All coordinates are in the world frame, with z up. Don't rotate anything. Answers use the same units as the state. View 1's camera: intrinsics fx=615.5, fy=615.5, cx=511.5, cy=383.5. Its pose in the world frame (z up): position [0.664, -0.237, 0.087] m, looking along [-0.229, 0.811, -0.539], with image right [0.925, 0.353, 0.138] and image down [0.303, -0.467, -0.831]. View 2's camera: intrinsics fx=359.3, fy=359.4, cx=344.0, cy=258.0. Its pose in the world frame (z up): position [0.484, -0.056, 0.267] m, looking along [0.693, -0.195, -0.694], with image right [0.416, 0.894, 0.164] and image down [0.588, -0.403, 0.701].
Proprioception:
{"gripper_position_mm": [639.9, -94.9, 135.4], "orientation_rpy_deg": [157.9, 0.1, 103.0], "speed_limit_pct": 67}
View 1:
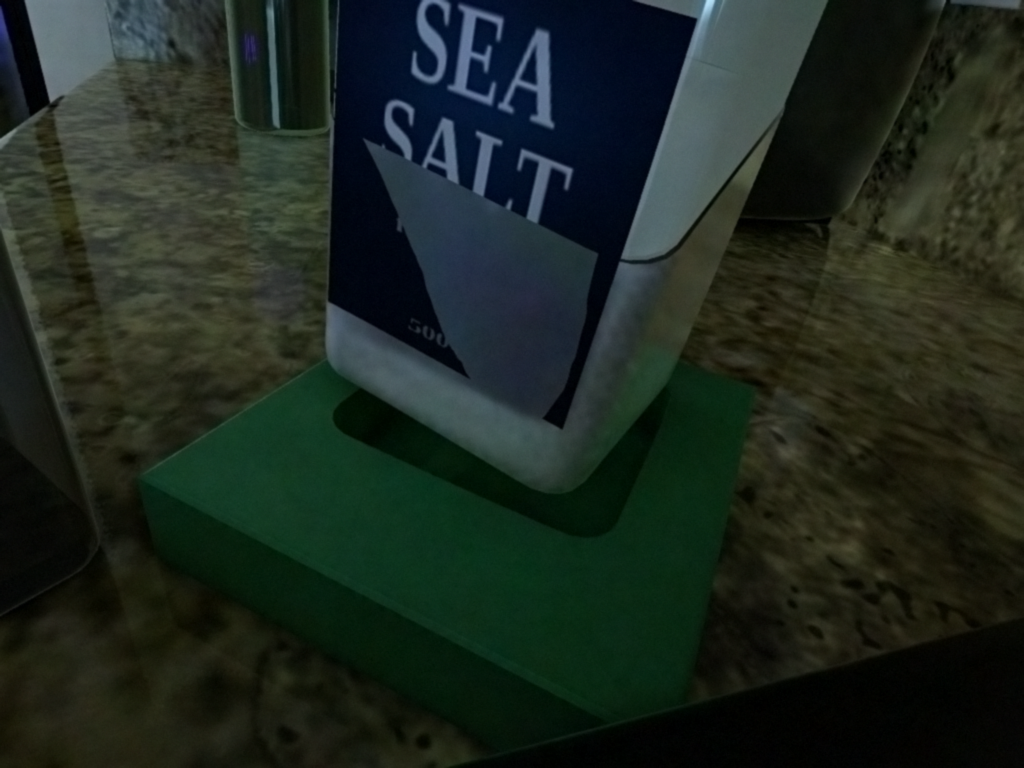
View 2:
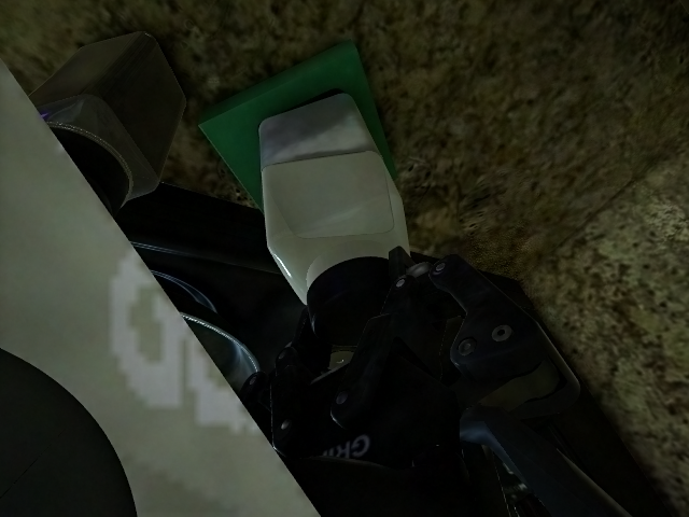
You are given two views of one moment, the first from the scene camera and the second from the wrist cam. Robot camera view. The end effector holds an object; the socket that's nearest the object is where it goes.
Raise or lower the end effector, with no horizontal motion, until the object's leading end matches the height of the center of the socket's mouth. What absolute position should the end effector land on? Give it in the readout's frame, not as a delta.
[639.9, -94.9, 128.2]
